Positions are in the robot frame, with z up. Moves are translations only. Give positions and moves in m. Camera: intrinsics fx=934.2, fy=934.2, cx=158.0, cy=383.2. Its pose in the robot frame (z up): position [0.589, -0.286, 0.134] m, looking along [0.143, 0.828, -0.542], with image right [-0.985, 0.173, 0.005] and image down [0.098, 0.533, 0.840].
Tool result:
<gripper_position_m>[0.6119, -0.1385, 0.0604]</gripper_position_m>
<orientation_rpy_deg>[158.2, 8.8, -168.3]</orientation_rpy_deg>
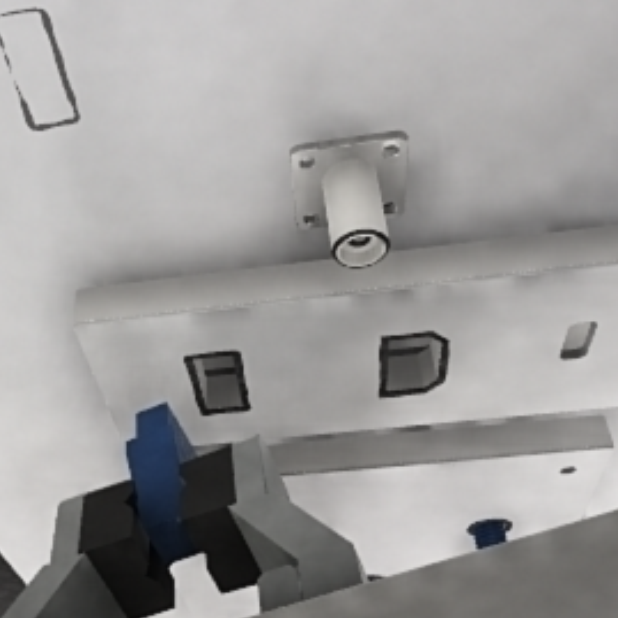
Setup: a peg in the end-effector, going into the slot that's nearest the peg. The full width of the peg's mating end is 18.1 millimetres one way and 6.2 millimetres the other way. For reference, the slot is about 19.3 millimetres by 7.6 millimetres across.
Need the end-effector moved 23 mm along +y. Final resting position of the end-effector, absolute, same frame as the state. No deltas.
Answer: [0.6119, -0.1155, 0.0604]

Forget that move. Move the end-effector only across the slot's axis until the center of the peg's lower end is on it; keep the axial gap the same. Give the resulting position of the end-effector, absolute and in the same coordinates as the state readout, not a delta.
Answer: [0.6025, -0.1376, 0.0604]
